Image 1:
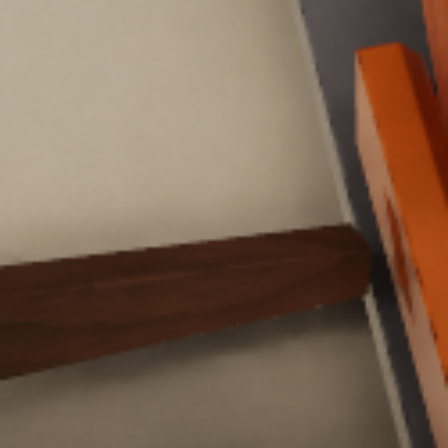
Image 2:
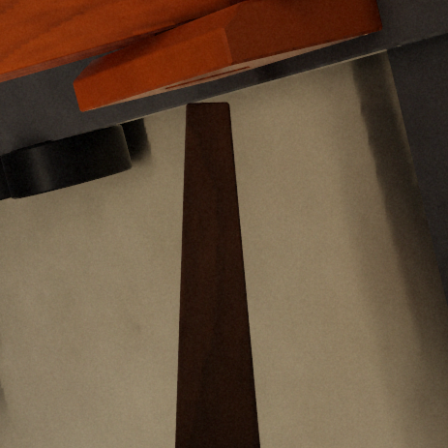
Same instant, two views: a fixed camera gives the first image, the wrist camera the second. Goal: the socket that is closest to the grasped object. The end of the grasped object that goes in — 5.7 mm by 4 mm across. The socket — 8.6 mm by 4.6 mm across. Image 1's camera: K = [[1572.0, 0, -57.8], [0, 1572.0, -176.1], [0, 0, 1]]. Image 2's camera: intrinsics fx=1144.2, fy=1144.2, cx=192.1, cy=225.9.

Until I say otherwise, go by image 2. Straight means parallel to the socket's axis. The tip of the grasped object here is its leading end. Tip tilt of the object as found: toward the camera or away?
As found, the tip is tilted 17° away from the camera.
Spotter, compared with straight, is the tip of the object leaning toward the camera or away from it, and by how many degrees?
Away from the camera, 17°
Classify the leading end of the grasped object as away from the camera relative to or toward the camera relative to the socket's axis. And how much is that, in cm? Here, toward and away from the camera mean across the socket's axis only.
0.0 cm
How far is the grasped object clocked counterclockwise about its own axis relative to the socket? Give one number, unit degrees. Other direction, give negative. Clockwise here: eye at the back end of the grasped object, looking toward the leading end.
-7
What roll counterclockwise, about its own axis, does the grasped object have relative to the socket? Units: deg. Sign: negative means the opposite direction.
-7
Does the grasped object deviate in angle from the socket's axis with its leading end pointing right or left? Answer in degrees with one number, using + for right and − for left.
13
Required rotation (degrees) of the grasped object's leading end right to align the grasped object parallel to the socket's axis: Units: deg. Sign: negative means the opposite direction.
-13
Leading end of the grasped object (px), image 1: (360, 258)
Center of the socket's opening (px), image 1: (400, 255)
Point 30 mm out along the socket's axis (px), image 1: (46, 319)
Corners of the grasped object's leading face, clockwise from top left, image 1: (351, 219), (375, 248), (369, 298), (346, 268)
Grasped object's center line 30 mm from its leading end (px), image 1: (12, 320)
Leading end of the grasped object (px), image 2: (207, 106)
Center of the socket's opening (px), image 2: (204, 77)
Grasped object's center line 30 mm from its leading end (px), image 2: (215, 375)
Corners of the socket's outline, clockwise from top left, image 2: (164, 88), (241, 66), (243, 67), (169, 88)
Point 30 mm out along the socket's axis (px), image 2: (274, 331)
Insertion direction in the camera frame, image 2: [-0.27, -0.96, -0.09]
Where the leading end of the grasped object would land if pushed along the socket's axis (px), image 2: (200, 78)
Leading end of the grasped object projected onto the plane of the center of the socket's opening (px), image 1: (400, 251)
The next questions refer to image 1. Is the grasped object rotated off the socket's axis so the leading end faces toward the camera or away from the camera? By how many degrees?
Away, 21 degrees
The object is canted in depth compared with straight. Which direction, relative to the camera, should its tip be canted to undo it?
Toward the camera
